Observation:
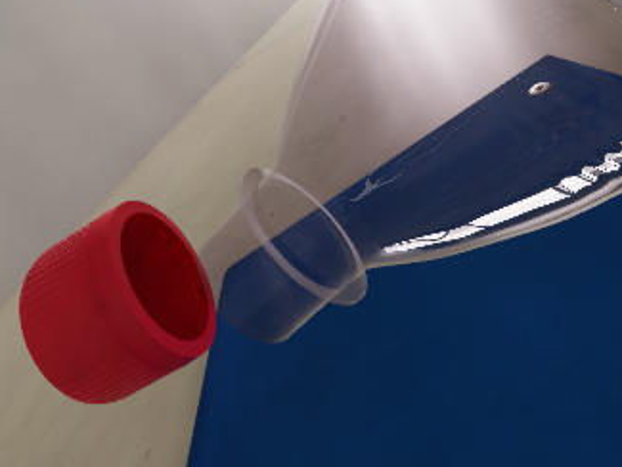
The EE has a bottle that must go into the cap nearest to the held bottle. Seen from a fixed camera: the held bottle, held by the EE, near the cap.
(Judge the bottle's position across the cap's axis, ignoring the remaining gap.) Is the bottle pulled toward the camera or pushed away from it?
pushed
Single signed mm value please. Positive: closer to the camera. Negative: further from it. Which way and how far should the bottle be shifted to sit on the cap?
6.6
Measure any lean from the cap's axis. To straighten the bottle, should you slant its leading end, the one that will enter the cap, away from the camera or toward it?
toward
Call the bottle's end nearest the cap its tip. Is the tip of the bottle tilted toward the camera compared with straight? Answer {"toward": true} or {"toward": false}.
{"toward": false}
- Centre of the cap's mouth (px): [169, 272]
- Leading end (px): [249, 284]
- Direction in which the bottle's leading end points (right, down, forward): [-0.68, 0.70, 0.21]
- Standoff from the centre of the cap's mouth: 10.4 mm
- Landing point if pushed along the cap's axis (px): [205, 310]
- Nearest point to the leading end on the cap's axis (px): [216, 244]
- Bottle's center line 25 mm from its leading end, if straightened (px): [355, 221]
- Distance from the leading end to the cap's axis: 11.9 mm
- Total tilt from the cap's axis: 20 deg
